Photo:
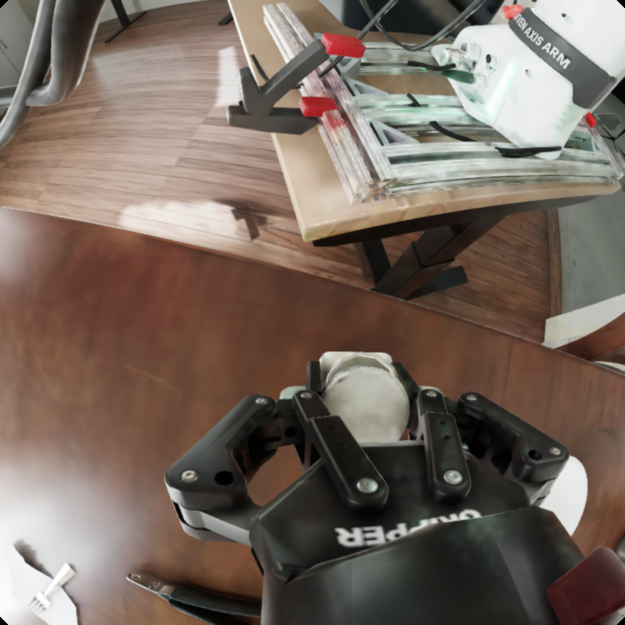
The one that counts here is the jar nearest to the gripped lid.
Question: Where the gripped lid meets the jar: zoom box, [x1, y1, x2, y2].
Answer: [270, 340, 490, 560]
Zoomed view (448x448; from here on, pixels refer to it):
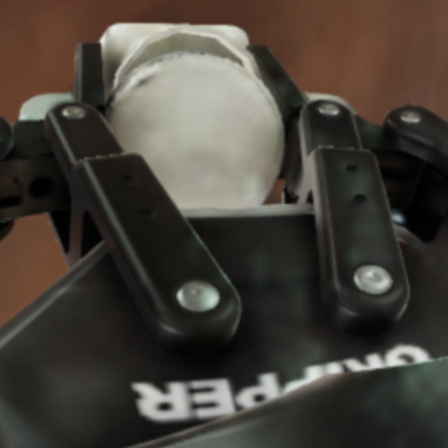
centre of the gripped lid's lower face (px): (188, 143)
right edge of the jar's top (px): (266, 100)
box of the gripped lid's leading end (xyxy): [95, 51, 276, 232]
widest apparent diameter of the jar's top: 156 px
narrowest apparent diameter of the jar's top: 151 px
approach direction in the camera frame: [-0.02, 0.21, 0.98]
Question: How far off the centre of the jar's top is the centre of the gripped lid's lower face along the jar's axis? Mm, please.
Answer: Can't tell exactly when looking along the axis: about 0 to 4 mm. A look from the side would help.
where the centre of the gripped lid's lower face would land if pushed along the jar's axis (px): (187, 142)
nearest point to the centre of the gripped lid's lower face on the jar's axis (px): (193, 103)
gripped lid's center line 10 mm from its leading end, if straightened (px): (196, 148)
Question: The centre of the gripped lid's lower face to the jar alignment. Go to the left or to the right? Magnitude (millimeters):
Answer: 1.1 mm right
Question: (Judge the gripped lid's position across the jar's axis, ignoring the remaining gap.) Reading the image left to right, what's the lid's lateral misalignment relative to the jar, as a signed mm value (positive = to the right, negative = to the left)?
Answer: -1.1 mm
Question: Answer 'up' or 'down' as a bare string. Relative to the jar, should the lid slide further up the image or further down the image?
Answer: up
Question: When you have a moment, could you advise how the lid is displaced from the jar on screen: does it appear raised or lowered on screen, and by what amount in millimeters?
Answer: Lowered, 9.6 mm
